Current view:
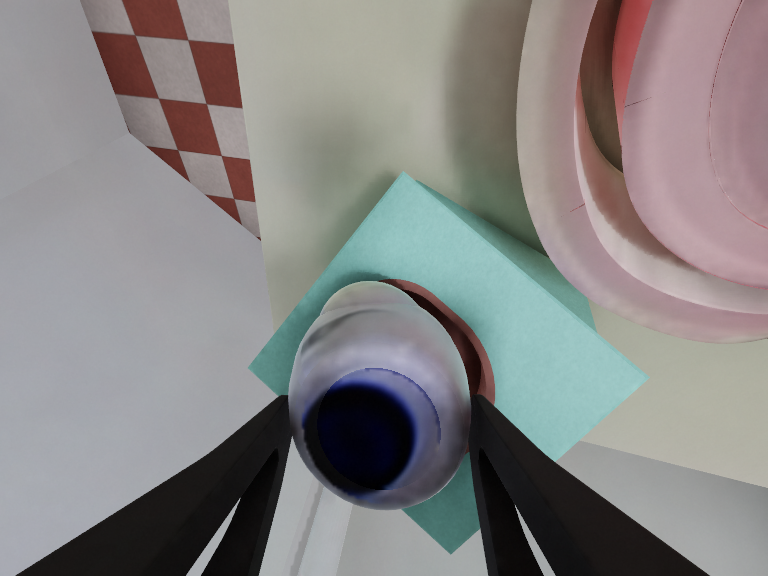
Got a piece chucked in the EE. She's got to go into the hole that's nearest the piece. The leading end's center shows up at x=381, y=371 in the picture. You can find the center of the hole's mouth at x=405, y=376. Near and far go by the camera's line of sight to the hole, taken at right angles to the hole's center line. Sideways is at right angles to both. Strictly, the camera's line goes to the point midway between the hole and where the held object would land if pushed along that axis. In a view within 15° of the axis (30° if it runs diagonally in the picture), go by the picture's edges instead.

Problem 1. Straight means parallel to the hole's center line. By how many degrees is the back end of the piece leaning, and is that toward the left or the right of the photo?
9.0°, toward the right.
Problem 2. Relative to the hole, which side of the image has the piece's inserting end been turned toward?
Left
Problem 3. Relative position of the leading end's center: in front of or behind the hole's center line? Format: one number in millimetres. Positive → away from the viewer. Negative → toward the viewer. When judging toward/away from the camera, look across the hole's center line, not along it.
-1.5
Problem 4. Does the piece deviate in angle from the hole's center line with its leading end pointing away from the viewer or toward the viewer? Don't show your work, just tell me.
Away
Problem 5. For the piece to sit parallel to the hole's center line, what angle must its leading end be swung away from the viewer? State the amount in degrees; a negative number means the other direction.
-4.1
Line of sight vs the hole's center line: 21.4°
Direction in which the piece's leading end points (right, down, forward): [0.01, -0.11, 0.99]
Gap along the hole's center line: 9.5 mm
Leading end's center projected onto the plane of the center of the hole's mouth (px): x=386, y=363
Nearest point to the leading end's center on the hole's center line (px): x=402, y=385
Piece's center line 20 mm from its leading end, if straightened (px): x=370, y=392
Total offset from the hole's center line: 9.1 mm
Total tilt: 9.9°
